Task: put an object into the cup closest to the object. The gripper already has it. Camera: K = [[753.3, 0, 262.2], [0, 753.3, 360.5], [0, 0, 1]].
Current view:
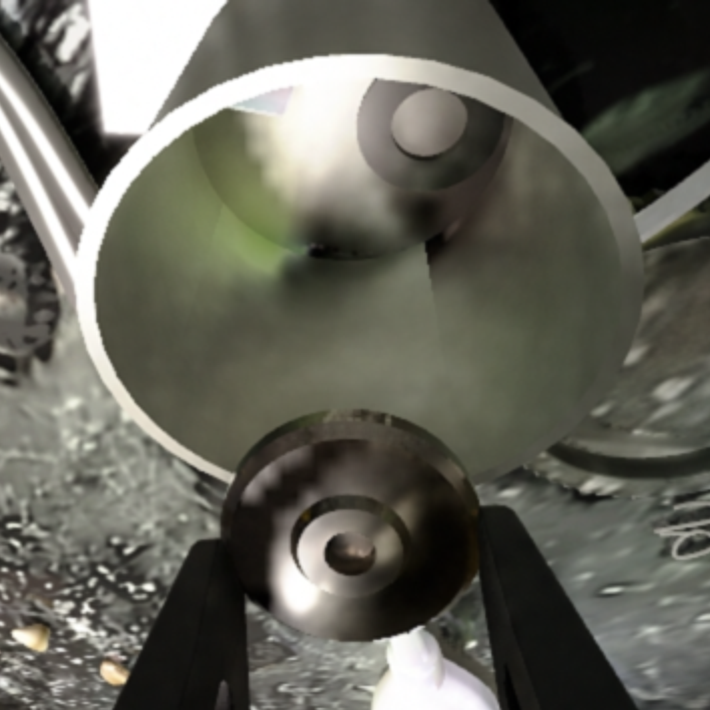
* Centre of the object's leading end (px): (349, 519)
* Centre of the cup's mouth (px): (347, 334)
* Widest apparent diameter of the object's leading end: 254 px
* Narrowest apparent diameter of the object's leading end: 214 px
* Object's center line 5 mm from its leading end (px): (350, 543)
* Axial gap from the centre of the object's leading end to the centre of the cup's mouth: 7.0 mm
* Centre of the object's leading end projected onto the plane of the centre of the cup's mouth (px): (349, 475)
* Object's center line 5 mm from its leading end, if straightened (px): (349, 554)
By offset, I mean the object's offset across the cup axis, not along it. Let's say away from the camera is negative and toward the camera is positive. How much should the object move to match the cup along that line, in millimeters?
+23.5 mm
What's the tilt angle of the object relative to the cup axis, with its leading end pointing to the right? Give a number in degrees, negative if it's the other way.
0
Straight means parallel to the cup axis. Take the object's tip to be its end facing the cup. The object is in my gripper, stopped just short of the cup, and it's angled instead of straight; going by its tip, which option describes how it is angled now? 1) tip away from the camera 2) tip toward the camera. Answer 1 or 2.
1
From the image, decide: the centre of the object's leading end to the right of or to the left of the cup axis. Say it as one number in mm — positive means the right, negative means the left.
0.3
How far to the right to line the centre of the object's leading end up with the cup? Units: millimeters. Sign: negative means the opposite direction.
-0.3
